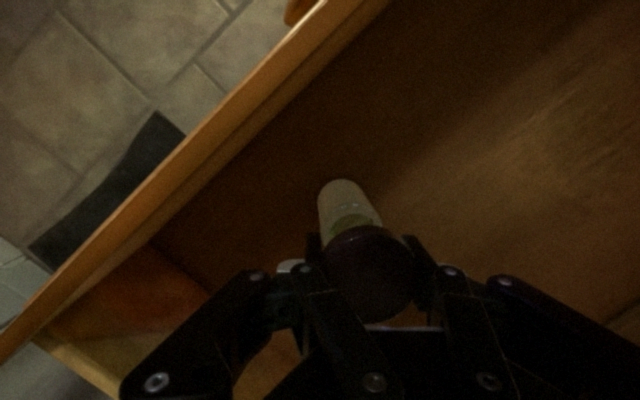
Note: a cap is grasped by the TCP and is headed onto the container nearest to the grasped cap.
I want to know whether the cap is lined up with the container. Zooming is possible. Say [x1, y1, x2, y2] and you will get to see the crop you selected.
[260, 170, 470, 380]
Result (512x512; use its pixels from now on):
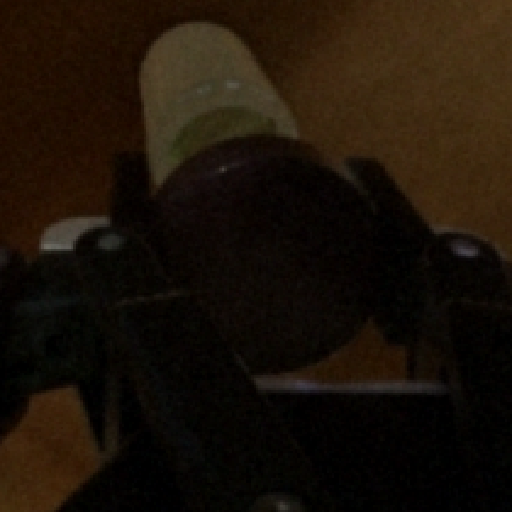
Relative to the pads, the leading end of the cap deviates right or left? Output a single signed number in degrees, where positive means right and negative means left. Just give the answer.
0
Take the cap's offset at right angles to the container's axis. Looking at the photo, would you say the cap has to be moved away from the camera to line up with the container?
Yes
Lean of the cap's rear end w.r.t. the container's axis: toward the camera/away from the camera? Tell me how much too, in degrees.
0°
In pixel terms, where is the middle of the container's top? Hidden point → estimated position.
(230, 169)
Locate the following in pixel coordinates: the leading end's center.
(256, 241)
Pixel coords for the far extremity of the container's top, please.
(252, 233)
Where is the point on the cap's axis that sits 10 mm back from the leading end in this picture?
(265, 267)
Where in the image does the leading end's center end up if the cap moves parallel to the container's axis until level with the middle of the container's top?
(222, 145)
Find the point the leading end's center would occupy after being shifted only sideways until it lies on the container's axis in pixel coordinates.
(265, 271)
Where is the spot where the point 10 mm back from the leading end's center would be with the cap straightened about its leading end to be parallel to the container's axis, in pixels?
(265, 267)
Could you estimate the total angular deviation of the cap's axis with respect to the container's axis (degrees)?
0
